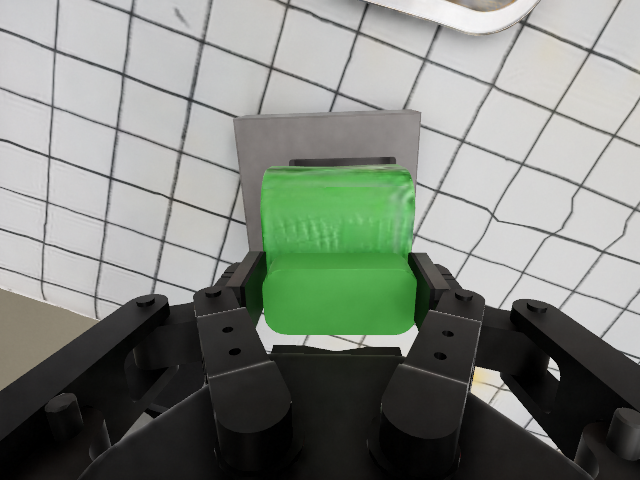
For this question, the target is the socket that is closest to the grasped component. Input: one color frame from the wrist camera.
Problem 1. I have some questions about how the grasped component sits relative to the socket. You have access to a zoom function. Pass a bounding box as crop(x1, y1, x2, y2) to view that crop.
crop(210, 90, 510, 390)
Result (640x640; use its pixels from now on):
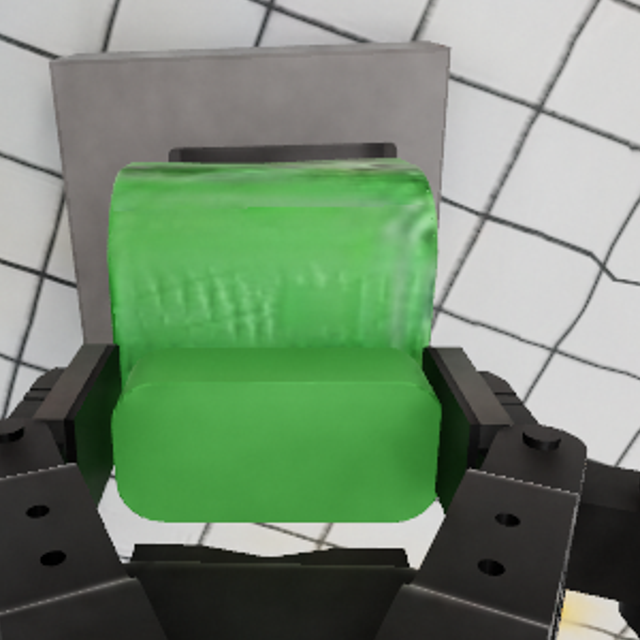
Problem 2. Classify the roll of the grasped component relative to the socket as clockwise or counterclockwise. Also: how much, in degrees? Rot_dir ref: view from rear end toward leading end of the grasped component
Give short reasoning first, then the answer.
Across its leading end, its midline runs from [134, 293] to [398, 291]
Matched to the socket, that would run from [134, 295] to [398, 289]
So it's rolled about 1° clockwise
Answer: 1° clockwise
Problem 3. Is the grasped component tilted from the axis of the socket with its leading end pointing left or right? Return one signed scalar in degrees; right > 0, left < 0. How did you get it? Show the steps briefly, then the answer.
Leading end at [265, 292]
50 mm back along its center line: [267, 366]
If it were straight, that would be at [263, 389]
The difference has a component of 3.9 px right
At about 5.51 px/mm, that's 3.9 / 5.51 = 0.7 mm
Its rear end leans asin(0.7 / 50) = 1° that way, so its leading end points left
Answer: -1
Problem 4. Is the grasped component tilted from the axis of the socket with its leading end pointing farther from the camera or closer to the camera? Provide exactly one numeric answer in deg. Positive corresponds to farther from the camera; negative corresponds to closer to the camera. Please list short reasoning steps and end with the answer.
If it were straight, the grasped component would be seen about 21° from end-on
It's seen about 15° from end-on
Its rear end leans 21 - 15 = 6° closer to the camera, so its leading end points farther from the camera
Answer: 6
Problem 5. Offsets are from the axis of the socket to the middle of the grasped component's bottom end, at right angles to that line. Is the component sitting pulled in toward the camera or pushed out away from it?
Pulled in toward the camera, 8.1 mm.
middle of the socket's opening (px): [282, 254]
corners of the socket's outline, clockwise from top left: [166, 148], [398, 141], [388, 350], [180, 353]
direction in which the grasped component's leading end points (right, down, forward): [0.03, -0.30, 0.95]
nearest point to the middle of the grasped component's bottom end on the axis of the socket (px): [285, 322]
